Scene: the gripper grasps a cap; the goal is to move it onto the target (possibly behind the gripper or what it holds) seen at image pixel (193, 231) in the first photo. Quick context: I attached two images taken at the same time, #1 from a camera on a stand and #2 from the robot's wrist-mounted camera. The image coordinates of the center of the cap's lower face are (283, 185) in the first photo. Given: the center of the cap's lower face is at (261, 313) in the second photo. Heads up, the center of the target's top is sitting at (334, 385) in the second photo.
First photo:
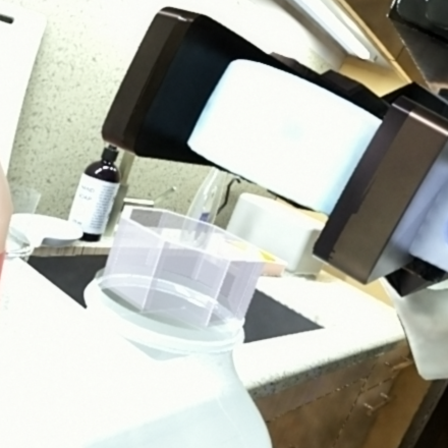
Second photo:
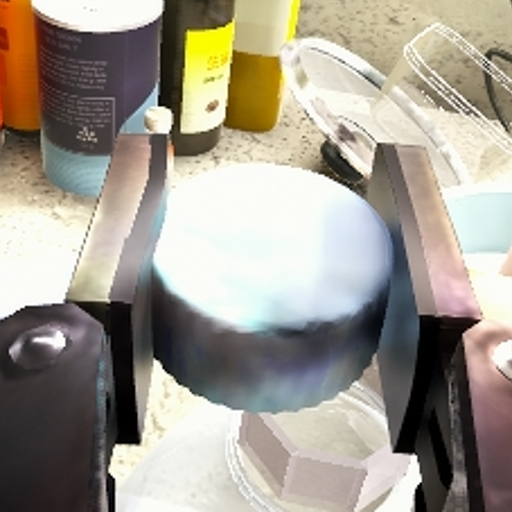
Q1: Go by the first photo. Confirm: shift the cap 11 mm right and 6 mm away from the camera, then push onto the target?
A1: Not yet. That move goes the wrong way. Swing the cap's upper end 3° left, pivoting on its leading end. Shift the cap 11 mm left and 6 mm away from the camera. Then slide it straight on.
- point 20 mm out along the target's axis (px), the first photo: (240, 119)
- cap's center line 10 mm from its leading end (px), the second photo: (266, 259)
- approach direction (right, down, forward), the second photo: [-0.10, 0.82, 0.56]
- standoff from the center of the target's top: 13 mm
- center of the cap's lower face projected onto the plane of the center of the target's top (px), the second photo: (251, 373)
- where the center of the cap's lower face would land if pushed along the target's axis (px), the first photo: (251, 260)
